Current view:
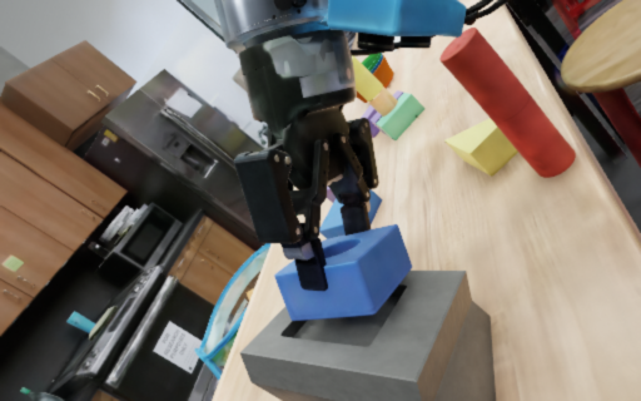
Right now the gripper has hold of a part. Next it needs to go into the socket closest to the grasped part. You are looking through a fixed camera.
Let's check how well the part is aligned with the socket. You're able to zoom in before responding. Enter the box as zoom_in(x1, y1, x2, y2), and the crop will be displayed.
zoom_in(180, 101, 480, 401)
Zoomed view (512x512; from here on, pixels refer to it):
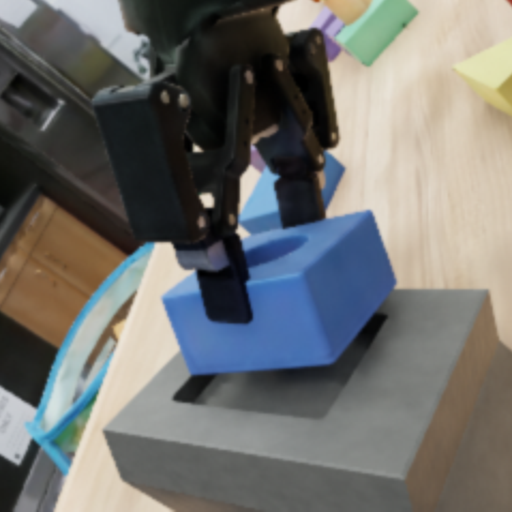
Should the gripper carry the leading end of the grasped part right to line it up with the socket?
no
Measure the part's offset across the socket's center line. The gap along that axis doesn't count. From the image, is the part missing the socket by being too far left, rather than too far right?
No
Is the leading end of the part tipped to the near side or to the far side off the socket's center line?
near side
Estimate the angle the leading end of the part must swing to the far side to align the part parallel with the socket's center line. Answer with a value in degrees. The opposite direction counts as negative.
9
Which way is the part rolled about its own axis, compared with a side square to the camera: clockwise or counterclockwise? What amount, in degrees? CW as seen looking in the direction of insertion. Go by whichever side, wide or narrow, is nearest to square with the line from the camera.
36 degrees clockwise
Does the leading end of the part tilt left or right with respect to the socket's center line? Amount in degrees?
4 degrees right
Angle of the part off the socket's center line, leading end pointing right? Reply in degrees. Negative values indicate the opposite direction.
4
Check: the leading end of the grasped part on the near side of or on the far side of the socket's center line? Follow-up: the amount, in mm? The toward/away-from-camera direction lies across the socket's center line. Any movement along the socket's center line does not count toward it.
2 mm to the far side
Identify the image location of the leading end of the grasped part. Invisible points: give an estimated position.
[296, 328]
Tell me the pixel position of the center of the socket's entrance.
[281, 356]
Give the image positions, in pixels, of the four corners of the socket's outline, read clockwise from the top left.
[251, 309], [390, 313], [323, 420], [167, 401]
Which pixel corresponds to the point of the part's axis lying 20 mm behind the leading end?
[281, 288]
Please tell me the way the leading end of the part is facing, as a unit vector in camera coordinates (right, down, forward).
[0.35, 0.93, 0.12]
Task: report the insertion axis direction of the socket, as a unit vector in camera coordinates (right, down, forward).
[0.27, 0.92, 0.27]
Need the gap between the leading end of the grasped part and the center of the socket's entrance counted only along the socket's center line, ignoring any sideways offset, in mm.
10
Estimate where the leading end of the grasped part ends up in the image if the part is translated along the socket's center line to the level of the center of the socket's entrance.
[301, 347]
